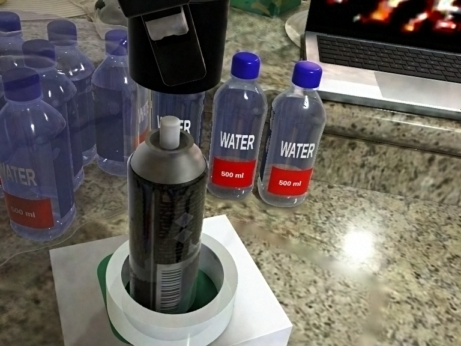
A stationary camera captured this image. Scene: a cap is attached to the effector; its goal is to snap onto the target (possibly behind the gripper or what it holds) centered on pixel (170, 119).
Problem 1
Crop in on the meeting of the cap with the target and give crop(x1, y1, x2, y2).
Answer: crop(110, 20, 250, 160)
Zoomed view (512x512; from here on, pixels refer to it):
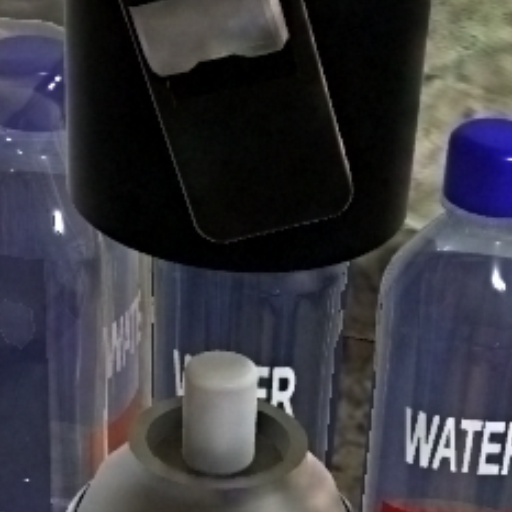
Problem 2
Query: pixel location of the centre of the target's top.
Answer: (221, 365)
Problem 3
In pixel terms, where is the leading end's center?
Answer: (239, 191)
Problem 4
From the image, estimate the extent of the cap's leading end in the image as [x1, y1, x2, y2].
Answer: [67, 120, 407, 273]
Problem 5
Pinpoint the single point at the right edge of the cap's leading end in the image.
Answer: (407, 203)
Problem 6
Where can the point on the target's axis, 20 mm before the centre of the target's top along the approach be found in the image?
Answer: (226, 253)
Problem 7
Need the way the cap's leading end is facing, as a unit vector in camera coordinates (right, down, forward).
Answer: [-0.12, 0.78, 0.61]
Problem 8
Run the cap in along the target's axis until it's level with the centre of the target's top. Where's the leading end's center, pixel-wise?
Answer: (232, 364)
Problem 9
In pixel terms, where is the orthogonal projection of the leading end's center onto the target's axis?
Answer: (228, 192)
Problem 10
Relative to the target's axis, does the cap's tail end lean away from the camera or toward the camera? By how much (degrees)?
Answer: 2° toward
